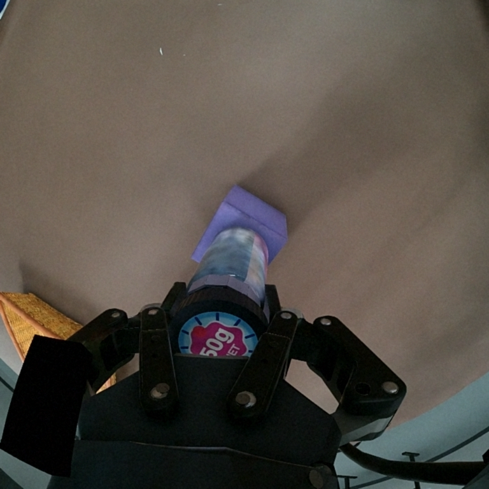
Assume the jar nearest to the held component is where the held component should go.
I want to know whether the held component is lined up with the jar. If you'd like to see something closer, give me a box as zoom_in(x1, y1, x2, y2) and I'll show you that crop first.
zoom_in(160, 250, 340, 430)
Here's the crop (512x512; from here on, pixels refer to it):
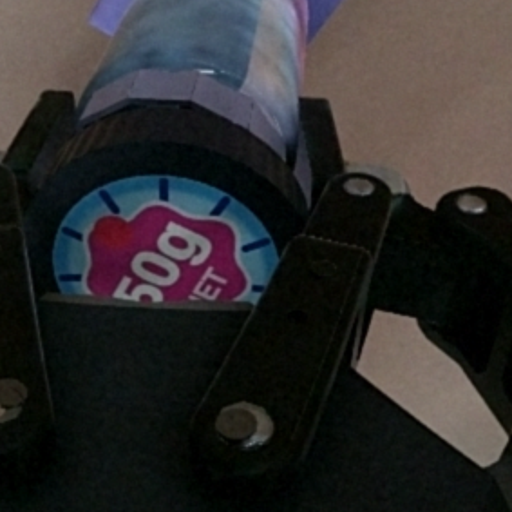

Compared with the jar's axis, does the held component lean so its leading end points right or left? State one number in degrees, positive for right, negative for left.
-2.6

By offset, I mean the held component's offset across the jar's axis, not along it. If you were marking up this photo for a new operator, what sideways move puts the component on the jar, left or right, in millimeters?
Left, 2.3 mm

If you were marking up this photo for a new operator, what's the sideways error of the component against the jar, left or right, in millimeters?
Right, 2.3 mm

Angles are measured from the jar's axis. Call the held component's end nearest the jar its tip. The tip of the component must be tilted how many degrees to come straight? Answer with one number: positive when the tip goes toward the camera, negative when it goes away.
+14.0°

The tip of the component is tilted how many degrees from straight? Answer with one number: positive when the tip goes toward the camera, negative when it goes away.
-14.0°
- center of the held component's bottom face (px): (171, 232)
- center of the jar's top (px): (171, 189)
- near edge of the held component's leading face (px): (204, 111)
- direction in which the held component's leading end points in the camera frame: [0.01, -0.23, 0.97]
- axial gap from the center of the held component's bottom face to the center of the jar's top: 11.2 mm
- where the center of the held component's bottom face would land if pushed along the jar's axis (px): (182, 192)
